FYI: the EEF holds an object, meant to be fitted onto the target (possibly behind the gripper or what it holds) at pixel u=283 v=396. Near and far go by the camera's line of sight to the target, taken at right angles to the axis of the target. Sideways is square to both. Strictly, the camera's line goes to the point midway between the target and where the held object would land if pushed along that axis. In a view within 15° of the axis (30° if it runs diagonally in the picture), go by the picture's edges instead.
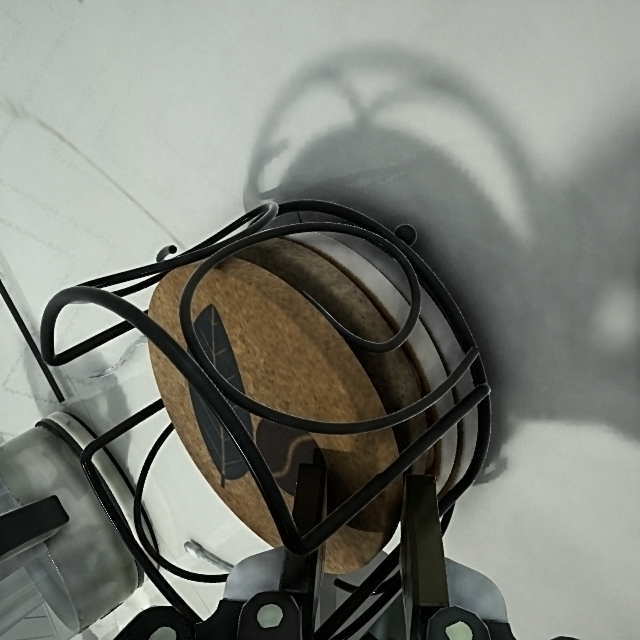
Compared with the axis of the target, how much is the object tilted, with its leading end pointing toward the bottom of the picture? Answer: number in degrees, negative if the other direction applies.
-1
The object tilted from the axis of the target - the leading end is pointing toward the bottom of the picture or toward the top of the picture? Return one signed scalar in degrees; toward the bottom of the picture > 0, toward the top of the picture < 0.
-1
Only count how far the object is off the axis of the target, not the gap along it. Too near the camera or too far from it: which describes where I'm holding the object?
Too near the camera.
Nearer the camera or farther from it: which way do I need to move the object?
Farther from it.
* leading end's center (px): (268, 413)
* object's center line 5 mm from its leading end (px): (256, 422)
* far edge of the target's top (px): (225, 434)
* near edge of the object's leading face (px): (358, 356)
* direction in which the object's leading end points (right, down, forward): [0.68, -0.40, 0.62]
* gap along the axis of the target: 10.9 mm
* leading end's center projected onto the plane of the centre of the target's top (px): (295, 396)
